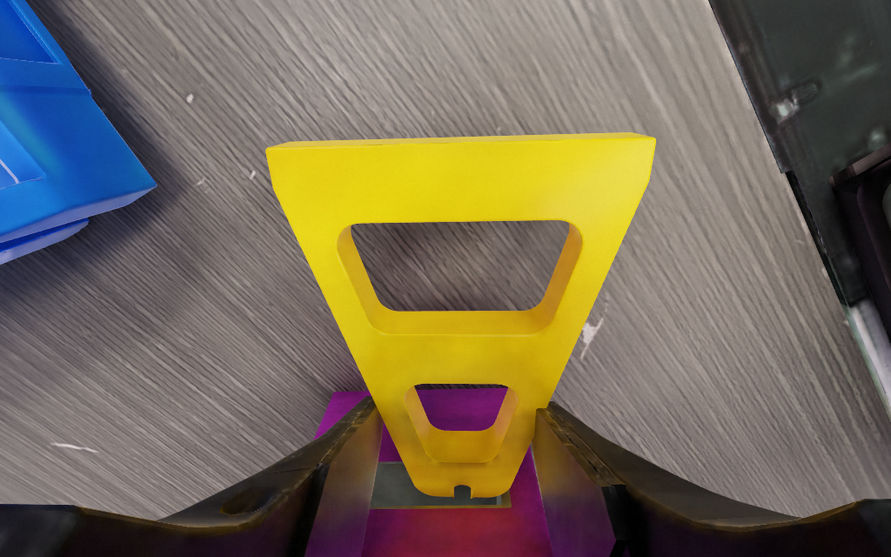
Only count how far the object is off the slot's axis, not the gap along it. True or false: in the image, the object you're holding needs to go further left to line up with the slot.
True

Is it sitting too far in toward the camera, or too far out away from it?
Too far in toward the camera

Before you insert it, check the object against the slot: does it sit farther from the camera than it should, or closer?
Closer

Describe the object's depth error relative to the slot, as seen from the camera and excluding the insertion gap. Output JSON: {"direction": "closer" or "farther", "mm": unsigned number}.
{"direction": "closer", "mm": 2}
